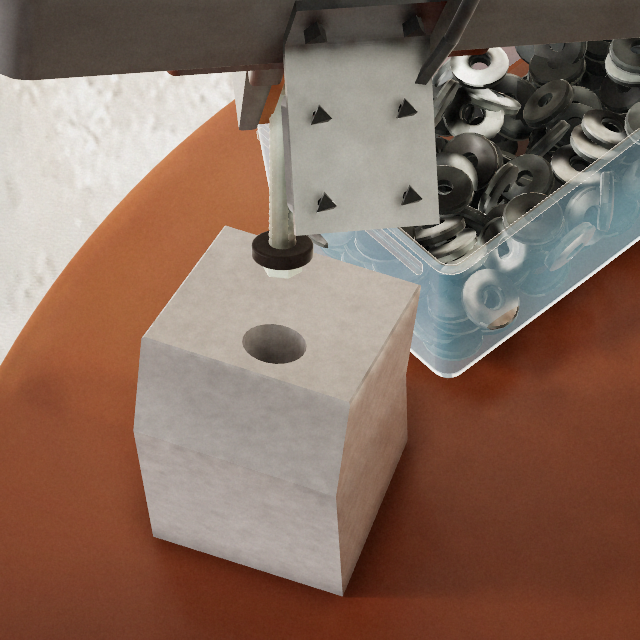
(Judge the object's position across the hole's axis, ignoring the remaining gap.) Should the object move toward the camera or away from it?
away
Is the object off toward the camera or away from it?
toward
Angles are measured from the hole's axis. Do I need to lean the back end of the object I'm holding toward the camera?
Yes.
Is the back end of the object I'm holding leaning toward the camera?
No.
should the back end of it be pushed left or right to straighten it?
right
